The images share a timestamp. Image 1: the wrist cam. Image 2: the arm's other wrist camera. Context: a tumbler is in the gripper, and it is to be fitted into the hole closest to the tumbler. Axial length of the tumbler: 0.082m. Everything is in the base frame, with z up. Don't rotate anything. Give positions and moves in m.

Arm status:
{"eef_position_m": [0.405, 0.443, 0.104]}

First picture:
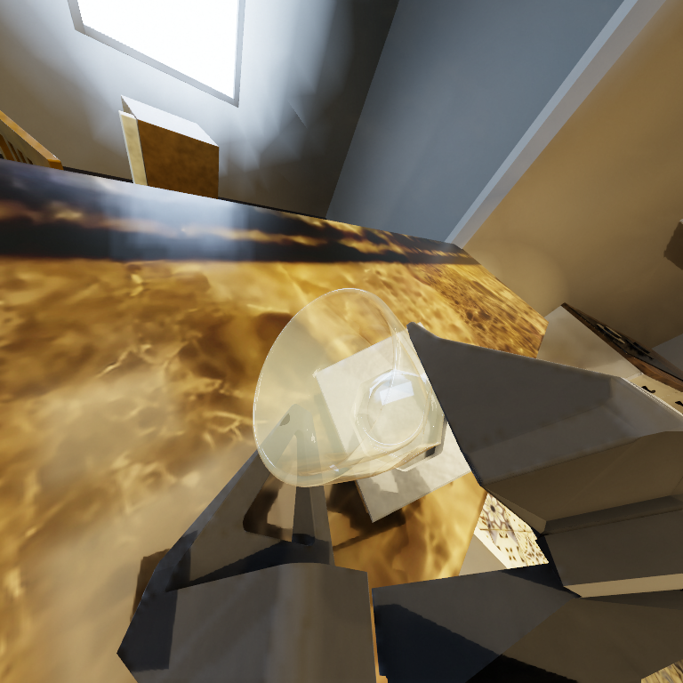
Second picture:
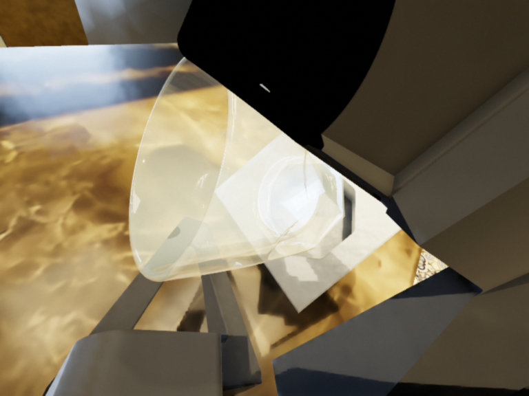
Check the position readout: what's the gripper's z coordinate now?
0.104
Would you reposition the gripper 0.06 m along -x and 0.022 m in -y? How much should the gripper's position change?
[-0.060, -0.022, 0.000]
